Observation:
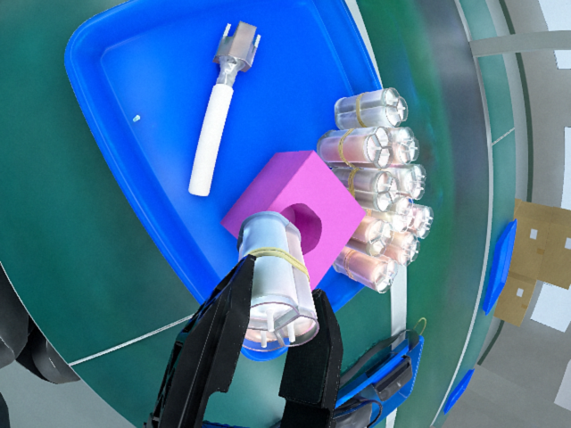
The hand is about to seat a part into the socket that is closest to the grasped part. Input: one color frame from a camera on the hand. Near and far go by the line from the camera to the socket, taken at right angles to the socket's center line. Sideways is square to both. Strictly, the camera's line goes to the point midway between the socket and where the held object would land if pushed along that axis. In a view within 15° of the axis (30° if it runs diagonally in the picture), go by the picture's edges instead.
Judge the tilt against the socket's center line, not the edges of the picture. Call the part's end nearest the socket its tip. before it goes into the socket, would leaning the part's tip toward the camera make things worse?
no

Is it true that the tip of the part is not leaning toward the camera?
Yes

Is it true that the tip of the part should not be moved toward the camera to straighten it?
No

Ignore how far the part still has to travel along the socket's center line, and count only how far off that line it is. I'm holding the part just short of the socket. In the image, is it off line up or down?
down

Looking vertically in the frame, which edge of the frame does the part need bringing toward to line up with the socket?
The top edge

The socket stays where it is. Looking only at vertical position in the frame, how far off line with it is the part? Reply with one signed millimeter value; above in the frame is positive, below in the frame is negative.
-13.3 mm

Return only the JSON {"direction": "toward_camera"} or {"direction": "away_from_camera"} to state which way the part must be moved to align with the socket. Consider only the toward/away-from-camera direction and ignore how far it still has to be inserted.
{"direction": "away_from_camera"}

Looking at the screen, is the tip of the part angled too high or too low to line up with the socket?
Too high
